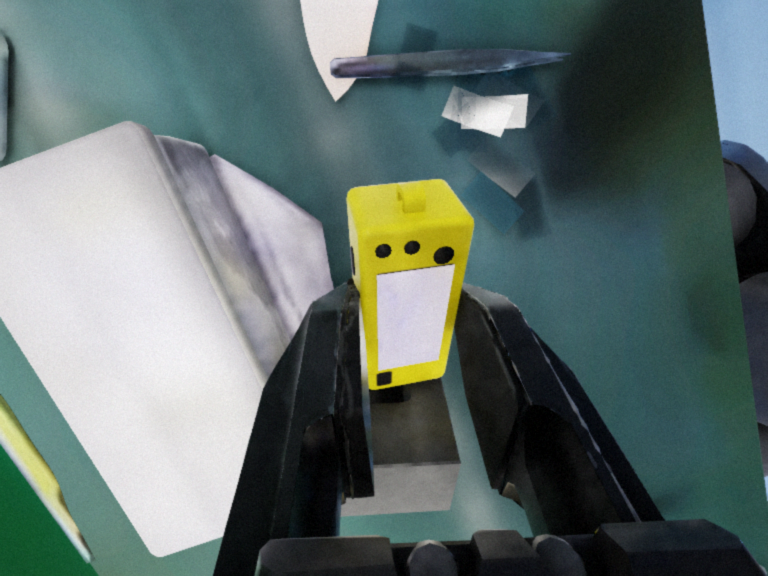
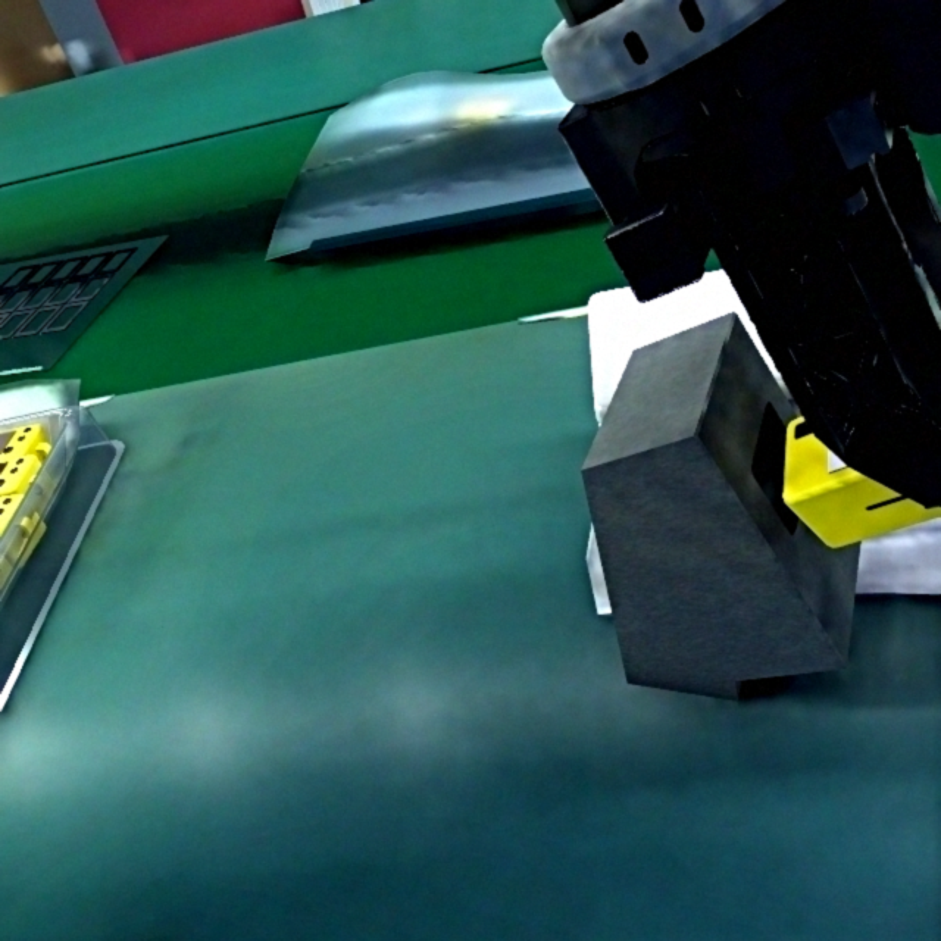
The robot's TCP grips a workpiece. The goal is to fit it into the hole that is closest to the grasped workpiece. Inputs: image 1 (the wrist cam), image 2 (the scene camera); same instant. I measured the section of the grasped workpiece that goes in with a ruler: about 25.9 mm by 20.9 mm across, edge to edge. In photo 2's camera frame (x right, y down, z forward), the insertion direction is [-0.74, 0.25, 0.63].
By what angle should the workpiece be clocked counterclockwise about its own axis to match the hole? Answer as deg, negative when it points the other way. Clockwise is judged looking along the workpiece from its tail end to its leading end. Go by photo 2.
-9
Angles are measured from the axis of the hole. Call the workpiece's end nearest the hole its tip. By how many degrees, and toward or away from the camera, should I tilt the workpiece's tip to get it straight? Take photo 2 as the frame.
4 degrees, toward the camera.
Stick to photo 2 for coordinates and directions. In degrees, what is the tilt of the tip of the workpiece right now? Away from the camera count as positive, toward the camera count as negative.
+4°
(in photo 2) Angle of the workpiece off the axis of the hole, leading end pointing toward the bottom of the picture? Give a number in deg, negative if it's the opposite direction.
5
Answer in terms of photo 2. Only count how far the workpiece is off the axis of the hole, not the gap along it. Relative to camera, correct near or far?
Far
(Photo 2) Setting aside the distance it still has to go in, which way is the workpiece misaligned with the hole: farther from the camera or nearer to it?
Nearer
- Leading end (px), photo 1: (399, 360)
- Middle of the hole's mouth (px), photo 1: (368, 375)
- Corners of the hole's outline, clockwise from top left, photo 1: (330, 353), (404, 350), (411, 402), (325, 406)
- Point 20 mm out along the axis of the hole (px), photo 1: (366, 334)
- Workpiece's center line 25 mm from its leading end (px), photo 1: (402, 309)
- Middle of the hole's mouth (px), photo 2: (780, 467)
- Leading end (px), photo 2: (806, 485)
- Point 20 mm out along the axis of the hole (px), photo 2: (861, 446)
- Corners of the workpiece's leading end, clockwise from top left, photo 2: (784, 421), (830, 470), (828, 552), (779, 503)
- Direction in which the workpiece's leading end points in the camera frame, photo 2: [-0.67, 0.33, 0.67]
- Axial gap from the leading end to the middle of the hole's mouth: 8 mm
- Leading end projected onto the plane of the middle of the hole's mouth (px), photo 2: (772, 494)
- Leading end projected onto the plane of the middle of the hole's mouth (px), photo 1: (398, 376)
